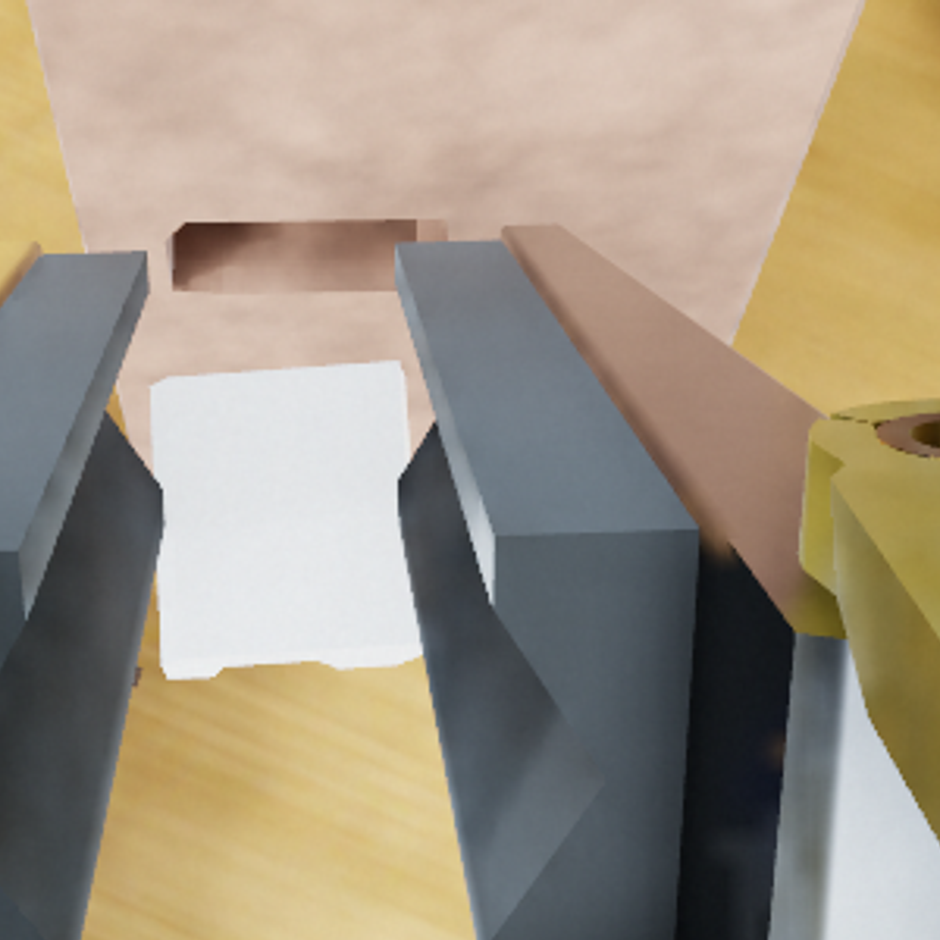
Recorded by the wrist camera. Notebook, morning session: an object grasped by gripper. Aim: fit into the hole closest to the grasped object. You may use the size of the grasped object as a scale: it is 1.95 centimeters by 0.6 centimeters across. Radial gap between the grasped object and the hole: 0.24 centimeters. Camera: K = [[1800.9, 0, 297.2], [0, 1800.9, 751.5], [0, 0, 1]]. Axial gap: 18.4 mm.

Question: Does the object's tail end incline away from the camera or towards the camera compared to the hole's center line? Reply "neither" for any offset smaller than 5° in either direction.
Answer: Away
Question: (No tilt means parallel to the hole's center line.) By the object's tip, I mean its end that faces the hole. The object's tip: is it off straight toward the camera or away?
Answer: Toward, by 6.8°.
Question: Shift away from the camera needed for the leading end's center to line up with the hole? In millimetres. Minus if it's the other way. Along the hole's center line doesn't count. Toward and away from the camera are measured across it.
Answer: 10.6
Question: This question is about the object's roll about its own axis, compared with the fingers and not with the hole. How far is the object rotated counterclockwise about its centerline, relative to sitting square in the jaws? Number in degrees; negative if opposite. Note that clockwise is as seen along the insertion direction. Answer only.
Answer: 2.0
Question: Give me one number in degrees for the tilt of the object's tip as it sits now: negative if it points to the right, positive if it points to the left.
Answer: +3.1°
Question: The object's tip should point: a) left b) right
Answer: b
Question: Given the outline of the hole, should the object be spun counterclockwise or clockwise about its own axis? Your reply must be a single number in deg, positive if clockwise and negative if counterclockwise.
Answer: 1.7
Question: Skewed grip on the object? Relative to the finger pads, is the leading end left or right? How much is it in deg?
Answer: Left, 1.5°
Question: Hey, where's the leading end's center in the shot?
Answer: (278, 385)
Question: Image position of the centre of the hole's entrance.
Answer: (308, 258)
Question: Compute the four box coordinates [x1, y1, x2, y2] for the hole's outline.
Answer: [166, 218, 449, 293]
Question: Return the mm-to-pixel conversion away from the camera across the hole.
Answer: 6.7
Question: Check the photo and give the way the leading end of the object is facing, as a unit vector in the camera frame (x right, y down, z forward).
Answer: [-0.06, -0.98, 0.20]
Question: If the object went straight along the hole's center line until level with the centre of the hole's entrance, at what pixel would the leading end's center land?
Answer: (278, 182)
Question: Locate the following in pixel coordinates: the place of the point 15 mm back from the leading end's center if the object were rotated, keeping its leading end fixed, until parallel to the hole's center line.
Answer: (277, 564)
